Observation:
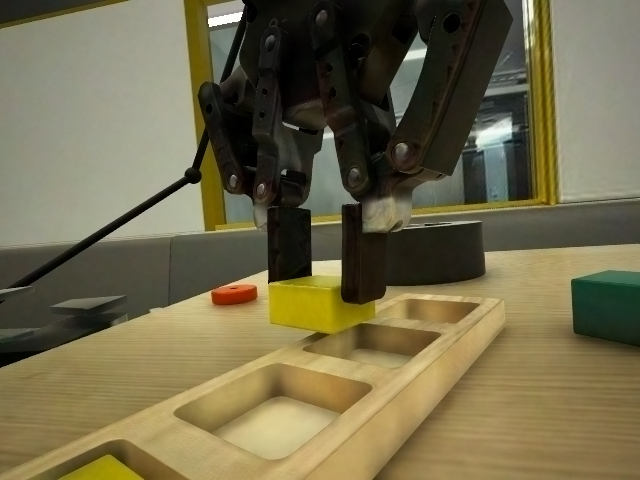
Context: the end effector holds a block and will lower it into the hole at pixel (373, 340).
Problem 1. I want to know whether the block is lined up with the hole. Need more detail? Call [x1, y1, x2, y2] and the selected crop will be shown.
[120, 150, 450, 480]
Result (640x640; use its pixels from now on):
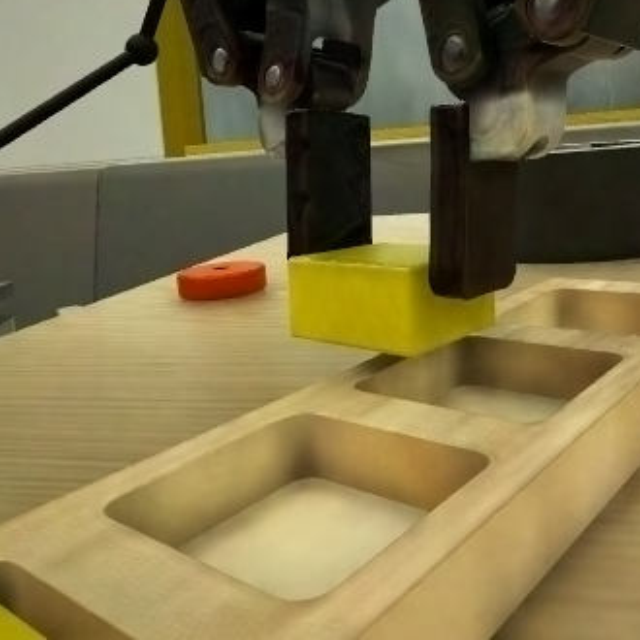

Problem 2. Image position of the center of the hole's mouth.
x=491, y=370

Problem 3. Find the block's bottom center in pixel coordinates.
x=394, y=332

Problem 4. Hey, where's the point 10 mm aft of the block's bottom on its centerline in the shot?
x=392, y=284

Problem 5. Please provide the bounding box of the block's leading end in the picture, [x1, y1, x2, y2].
[287, 311, 497, 359]

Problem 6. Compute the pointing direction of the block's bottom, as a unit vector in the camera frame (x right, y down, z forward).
[0.03, 1.00, 0.01]

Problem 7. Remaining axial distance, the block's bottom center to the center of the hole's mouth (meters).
0.0049 m

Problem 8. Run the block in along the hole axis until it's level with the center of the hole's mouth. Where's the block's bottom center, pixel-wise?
x=396, y=355

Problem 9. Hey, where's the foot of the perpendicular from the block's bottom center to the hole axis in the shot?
x=489, y=344

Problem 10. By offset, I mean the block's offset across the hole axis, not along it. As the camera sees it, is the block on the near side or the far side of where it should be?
the far side

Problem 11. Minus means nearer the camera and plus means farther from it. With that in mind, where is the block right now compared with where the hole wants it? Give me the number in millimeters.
+13.8 mm

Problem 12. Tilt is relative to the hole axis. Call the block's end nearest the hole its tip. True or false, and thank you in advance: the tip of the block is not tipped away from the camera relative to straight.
True

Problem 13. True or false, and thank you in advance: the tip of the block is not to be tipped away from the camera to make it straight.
False

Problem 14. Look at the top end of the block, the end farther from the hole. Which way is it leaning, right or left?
Right

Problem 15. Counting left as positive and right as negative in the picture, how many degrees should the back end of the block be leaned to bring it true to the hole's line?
3°

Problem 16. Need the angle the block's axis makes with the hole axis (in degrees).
3
